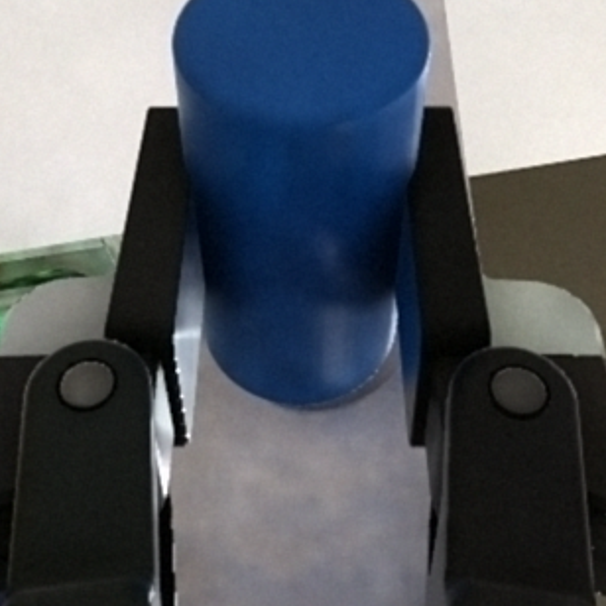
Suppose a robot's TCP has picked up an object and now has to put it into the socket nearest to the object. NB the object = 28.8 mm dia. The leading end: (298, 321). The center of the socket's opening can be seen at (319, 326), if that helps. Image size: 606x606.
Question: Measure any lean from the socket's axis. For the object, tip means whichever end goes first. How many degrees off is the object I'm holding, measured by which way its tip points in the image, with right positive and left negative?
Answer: -10.0°

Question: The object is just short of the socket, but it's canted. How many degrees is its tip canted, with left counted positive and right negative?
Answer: +10.0°

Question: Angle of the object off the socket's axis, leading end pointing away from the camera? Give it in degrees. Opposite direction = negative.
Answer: 5.6

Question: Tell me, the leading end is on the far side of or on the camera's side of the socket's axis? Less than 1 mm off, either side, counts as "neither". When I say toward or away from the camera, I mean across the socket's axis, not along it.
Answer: camera's side
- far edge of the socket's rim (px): (298, 257)
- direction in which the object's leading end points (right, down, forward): [0.01, 0.72, 0.69]
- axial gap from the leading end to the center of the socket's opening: 17.4 mm
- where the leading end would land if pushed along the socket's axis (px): (319, 385)
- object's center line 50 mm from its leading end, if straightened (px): (219, 69)
